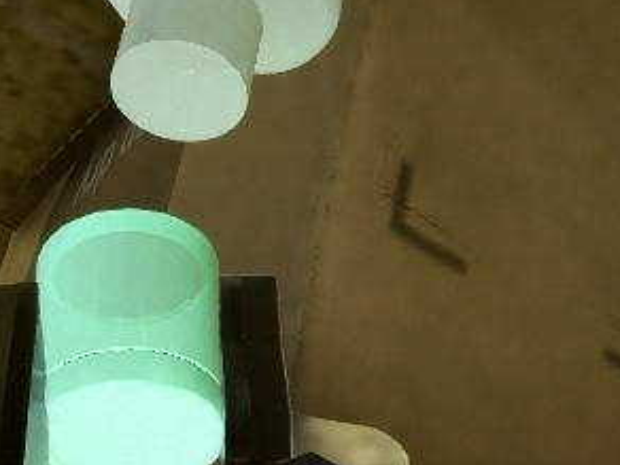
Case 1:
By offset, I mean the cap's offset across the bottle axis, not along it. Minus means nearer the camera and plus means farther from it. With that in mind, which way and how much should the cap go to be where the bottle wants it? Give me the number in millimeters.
-11 mm

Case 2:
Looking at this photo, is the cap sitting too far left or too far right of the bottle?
It's sitting too far left.

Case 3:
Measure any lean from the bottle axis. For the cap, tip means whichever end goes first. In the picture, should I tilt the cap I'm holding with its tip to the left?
No

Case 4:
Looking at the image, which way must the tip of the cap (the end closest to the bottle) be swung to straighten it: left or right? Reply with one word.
right

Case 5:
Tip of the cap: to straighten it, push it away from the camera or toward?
Toward

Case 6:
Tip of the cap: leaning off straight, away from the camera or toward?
Away

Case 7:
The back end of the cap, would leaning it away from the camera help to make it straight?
Yes
